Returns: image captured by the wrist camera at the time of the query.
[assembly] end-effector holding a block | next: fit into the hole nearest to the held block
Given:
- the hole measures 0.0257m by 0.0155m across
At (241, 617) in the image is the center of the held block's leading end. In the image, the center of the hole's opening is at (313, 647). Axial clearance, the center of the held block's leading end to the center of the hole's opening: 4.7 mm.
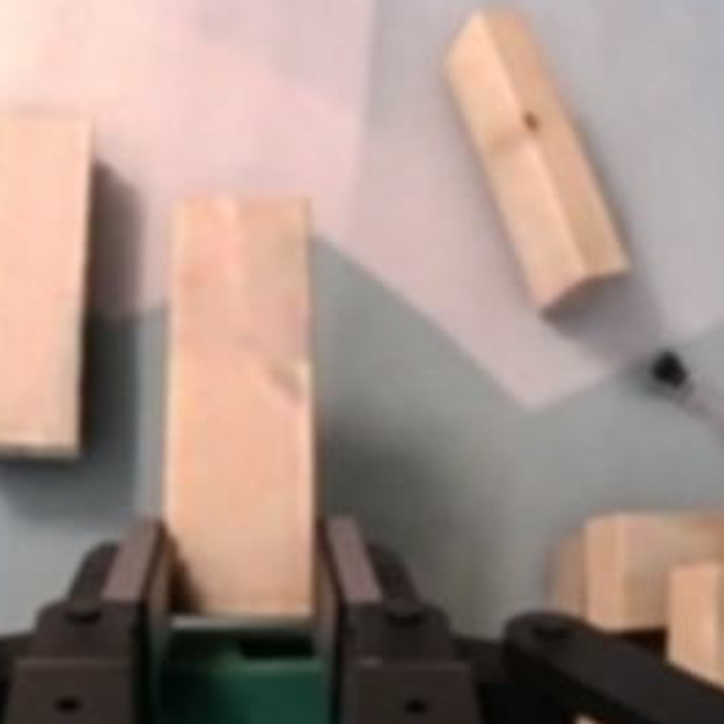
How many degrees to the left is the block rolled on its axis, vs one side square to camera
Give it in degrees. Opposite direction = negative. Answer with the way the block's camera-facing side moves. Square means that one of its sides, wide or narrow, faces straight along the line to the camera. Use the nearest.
5

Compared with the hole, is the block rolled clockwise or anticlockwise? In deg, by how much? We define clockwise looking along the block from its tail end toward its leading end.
13° clockwise

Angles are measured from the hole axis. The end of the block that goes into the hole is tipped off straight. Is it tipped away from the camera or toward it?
toward

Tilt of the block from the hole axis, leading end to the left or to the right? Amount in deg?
1° right

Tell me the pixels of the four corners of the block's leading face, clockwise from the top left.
(162, 615), (175, 615), (314, 616), (314, 617)

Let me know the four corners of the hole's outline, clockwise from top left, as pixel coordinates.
(231, 638), (373, 634), (400, 654), (245, 660)

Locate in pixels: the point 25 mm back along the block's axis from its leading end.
(242, 474)

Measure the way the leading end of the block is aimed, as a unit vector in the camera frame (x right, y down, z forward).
[-0.01, 0.94, -0.35]

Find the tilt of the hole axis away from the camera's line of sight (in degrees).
76

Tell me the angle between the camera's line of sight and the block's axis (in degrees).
89

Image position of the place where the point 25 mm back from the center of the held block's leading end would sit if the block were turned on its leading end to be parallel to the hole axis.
(244, 472)

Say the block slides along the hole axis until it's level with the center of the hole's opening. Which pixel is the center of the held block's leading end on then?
(240, 643)
